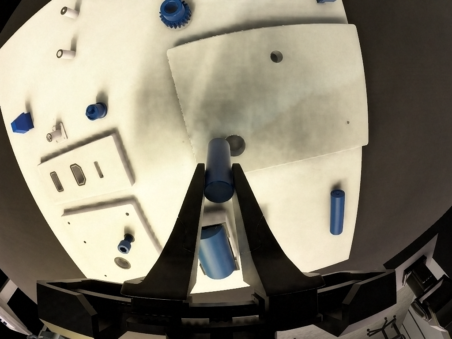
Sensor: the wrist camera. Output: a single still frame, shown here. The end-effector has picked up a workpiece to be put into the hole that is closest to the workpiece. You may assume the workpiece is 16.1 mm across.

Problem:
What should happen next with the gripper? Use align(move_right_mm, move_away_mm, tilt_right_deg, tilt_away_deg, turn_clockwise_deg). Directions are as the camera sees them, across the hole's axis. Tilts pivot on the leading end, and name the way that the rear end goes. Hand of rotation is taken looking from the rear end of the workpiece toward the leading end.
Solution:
align(11.6, 0.9, 0, -13, 0)
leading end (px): (218, 147)
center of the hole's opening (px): (234, 145)
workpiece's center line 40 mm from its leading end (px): (218, 182)
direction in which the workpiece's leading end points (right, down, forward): [-0.03, -0.58, 0.81]
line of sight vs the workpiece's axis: 30 deg
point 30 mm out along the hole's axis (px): (237, 159)
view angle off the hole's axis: 17 deg

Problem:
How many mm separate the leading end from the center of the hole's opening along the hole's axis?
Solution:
Can't tell exactly at this size: about 0 to 15 mm. A closer look would settle it.
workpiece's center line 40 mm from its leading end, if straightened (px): (217, 168)
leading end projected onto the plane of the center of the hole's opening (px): (218, 145)
